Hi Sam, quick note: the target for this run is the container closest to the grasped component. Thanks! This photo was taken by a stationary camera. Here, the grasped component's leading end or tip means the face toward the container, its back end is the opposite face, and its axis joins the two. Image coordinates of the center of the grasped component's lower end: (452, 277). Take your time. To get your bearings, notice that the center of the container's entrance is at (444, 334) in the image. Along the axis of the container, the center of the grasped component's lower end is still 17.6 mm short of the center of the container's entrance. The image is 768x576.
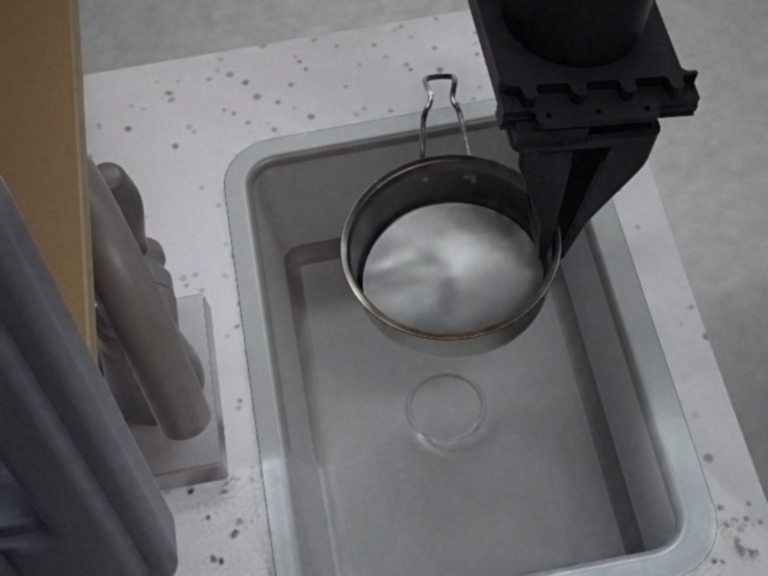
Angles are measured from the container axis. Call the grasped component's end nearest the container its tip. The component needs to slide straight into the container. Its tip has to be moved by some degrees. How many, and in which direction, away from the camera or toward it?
1.6 degrees, toward the camera.

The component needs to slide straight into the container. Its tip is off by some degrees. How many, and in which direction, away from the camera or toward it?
1.6 degrees, away from the camera.
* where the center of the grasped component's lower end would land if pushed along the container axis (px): (453, 298)
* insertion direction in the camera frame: [0.07, 0.54, 0.84]
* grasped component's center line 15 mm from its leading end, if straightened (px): (451, 259)
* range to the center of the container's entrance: 62.1 cm

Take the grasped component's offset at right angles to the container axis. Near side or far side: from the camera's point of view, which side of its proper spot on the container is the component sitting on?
Far side

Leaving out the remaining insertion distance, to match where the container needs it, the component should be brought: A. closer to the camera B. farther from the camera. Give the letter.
A
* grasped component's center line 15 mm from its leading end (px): (451, 259)

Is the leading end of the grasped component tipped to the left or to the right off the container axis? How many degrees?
right, 0.6°
